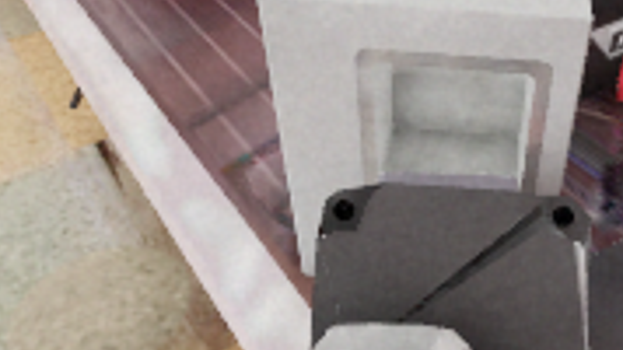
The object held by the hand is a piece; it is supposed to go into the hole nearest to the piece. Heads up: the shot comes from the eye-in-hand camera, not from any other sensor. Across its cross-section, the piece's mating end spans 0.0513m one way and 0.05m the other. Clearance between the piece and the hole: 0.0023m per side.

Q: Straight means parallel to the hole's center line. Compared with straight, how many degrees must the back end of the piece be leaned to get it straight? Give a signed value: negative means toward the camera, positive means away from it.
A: -5°
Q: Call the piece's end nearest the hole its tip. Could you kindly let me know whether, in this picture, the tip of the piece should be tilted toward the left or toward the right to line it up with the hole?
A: The tip should be tilted toward the right.
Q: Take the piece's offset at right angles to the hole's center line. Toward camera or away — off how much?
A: 33.0 mm away from the camera.
